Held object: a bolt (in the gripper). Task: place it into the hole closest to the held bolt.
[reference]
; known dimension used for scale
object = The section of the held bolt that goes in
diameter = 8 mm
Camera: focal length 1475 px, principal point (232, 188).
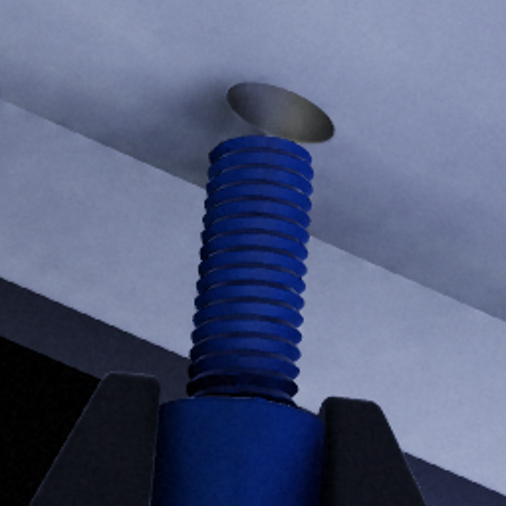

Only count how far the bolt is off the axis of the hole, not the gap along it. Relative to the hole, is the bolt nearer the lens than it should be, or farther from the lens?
Nearer
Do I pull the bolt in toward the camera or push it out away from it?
Push it out away from the camera, 5 mm.
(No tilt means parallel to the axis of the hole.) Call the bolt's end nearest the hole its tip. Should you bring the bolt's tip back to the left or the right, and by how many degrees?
The right, 16°
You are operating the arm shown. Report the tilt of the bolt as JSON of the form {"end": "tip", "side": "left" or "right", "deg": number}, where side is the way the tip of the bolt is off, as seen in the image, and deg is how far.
{"end": "tip", "side": "left", "deg": 16}
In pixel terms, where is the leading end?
(262, 158)
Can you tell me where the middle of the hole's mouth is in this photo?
(279, 114)
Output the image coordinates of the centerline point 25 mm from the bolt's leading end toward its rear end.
(234, 483)
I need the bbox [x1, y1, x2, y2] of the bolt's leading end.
[209, 135, 314, 179]
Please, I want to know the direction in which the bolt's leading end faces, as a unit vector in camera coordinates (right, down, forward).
[0.09, -0.91, 0.39]
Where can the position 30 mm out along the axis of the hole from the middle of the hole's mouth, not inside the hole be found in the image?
(140, 460)
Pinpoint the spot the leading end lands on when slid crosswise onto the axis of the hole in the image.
(253, 179)
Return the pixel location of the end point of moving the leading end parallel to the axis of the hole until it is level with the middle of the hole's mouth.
(288, 92)
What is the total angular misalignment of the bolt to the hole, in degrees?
16 deg
